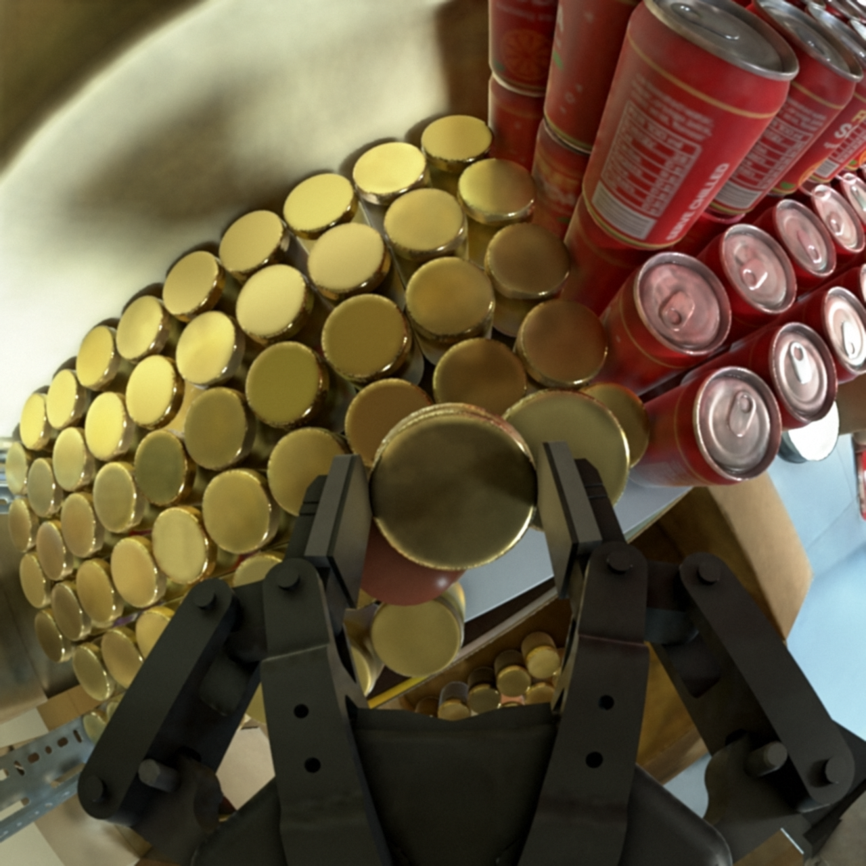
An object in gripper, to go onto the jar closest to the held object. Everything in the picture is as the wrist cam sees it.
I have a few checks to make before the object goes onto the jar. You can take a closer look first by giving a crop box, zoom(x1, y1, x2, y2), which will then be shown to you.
zoom(150, 260, 590, 700)
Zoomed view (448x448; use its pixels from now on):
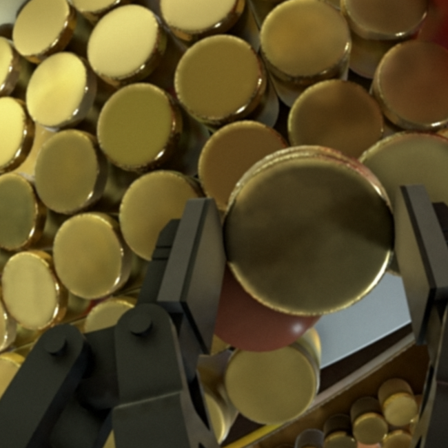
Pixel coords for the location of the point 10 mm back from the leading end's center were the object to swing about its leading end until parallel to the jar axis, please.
(307, 230)
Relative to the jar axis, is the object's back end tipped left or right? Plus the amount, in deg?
right, 2.2 deg
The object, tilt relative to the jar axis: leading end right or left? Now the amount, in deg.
left, 2.2 deg
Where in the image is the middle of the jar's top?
(255, 291)
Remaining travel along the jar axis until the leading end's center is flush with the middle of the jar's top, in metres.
Hard to tell from nearly end-on: about 0.000 to 0.013 m. A side view would help.
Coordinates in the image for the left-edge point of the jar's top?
(193, 288)
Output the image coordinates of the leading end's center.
(308, 229)
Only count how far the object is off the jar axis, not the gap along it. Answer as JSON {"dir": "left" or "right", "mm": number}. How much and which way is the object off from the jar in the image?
{"dir": "right", "mm": 18}
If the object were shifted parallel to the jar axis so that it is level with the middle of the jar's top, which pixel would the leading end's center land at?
(310, 229)
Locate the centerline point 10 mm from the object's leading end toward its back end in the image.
(308, 240)
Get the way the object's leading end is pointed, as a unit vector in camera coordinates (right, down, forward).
[0.05, -0.20, 0.98]
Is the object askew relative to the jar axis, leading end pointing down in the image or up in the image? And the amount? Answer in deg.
up, 17.4 deg
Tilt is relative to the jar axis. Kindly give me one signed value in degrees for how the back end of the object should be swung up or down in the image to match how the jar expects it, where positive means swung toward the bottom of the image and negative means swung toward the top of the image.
-17.4°
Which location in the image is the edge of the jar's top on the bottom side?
(256, 352)
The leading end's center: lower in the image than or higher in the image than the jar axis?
higher
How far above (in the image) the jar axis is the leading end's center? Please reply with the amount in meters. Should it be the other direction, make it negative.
0.021
